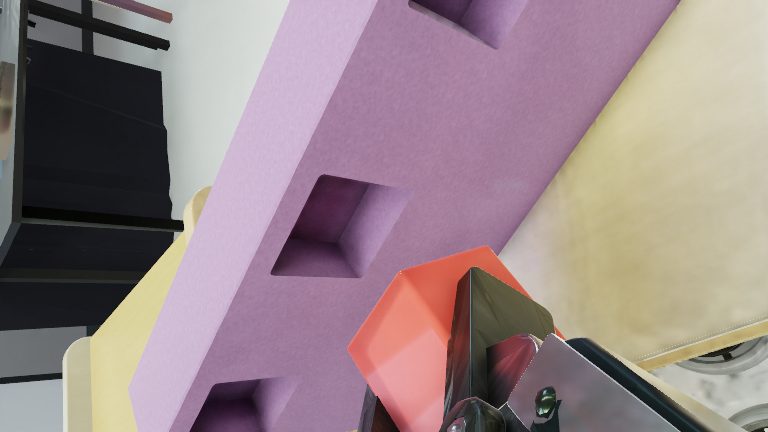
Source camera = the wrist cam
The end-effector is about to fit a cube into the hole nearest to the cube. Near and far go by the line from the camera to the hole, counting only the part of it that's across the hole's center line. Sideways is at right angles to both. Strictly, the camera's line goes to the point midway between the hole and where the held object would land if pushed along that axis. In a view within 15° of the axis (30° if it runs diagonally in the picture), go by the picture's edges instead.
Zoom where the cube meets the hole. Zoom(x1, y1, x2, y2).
zoom(220, 100, 550, 430)
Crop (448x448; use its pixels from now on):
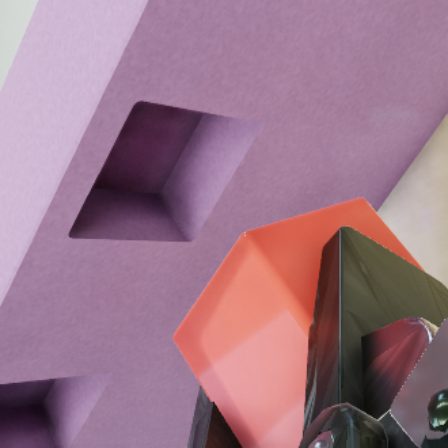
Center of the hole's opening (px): x=167, y=179
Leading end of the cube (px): x=266, y=265
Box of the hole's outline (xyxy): [66, 99, 263, 242]
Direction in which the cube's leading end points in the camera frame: [-0.54, -0.72, 0.45]
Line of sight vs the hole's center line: 49.5°
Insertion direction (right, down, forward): [-0.48, -0.60, 0.63]
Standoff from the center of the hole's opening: 29 mm
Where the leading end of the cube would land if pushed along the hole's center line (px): x=190, y=163
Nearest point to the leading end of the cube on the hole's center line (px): x=240, y=283
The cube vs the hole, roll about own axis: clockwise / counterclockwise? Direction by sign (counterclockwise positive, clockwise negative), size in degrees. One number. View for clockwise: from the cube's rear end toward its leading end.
11.1
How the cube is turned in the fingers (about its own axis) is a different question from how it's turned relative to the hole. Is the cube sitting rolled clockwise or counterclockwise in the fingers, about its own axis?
Counterclockwise
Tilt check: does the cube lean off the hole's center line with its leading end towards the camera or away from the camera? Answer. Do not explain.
Towards
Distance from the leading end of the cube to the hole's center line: 5 mm
